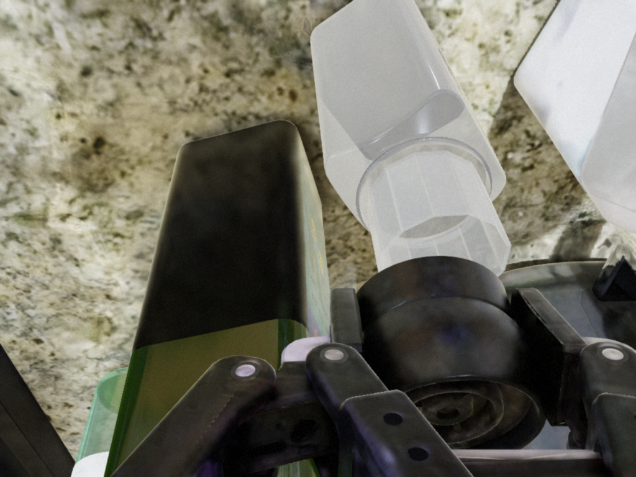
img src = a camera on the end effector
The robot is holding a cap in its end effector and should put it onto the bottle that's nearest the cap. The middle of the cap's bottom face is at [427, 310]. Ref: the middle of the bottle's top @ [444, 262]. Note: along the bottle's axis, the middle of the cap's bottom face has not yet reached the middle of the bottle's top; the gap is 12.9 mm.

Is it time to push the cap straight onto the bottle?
Not yet. Tilt the cap's rear end 2° right, pivoting on its leading end. Move the cap 9.1 mm right and 4.8 mm toward the camera. Then slide it straight on.
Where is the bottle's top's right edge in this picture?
[510, 244]
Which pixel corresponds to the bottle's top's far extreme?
[455, 303]
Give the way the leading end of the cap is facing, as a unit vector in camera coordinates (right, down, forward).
[-0.02, -0.68, 0.73]
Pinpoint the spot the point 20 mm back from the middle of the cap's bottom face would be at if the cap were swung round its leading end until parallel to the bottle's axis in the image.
[441, 365]
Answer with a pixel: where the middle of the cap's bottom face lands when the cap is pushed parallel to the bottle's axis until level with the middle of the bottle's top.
[419, 279]
